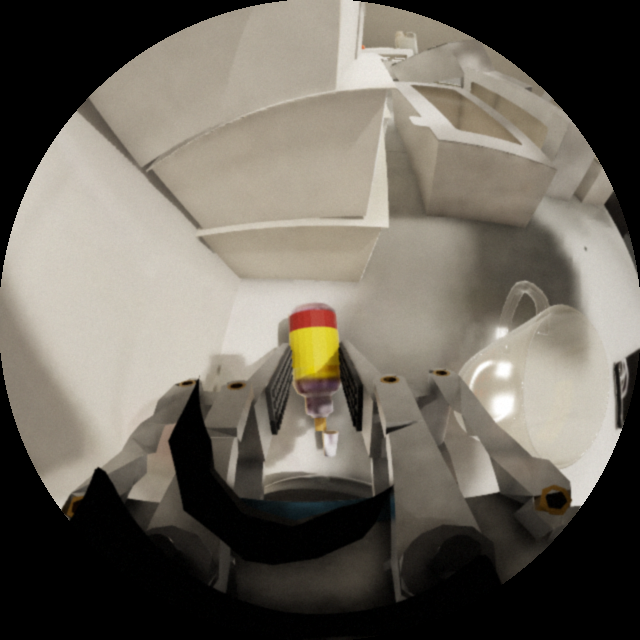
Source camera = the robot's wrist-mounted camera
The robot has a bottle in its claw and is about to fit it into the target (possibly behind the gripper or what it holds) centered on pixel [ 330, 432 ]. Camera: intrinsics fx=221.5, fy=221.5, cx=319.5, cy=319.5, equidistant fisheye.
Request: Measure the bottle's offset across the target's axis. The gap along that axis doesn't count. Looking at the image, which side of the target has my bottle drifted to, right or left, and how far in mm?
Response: Left, 5.9 mm
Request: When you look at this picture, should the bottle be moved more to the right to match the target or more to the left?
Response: right
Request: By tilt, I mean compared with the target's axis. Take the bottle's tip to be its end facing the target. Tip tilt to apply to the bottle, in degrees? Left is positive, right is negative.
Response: +5.3°
